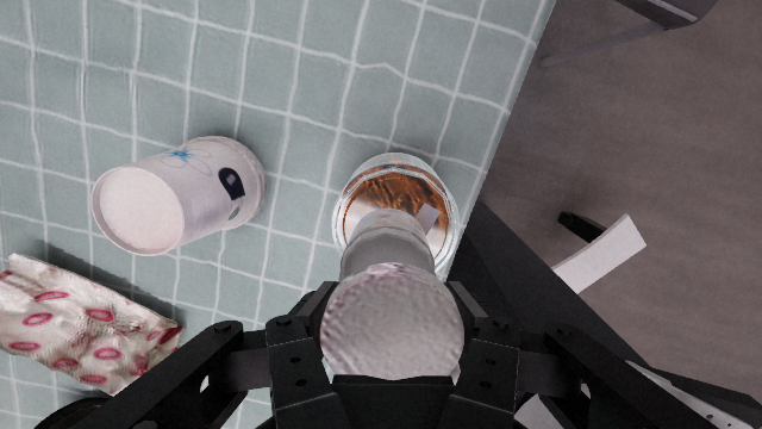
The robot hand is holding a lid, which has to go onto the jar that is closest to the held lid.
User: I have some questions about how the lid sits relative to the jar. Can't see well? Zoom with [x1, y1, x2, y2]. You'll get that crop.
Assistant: [280, 160, 540, 420]
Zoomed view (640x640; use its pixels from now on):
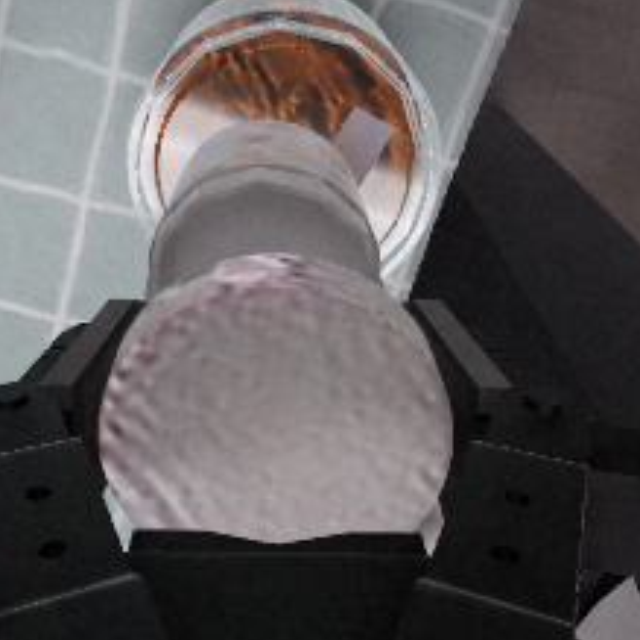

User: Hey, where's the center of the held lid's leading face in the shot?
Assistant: (274, 403)

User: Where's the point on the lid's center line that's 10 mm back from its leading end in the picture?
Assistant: (274, 443)

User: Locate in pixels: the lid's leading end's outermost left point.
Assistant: (110, 399)

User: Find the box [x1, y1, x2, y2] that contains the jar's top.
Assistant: [146, 182, 382, 394]

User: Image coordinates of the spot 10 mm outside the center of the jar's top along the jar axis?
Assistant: (262, 319)

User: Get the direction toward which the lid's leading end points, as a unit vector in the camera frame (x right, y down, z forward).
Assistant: [0.03, -0.29, 0.96]

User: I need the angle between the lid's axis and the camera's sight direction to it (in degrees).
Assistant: 35.5°

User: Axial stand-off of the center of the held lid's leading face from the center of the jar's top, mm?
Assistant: 32.0 mm

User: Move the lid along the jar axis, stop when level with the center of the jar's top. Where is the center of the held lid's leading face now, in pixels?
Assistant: (274, 305)

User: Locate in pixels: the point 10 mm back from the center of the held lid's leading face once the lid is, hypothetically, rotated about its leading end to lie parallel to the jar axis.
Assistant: (273, 444)

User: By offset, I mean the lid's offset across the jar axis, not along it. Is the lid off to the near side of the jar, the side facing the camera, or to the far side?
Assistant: far

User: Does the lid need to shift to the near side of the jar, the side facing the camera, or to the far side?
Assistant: near

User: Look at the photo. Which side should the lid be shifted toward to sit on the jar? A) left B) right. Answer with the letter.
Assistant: A
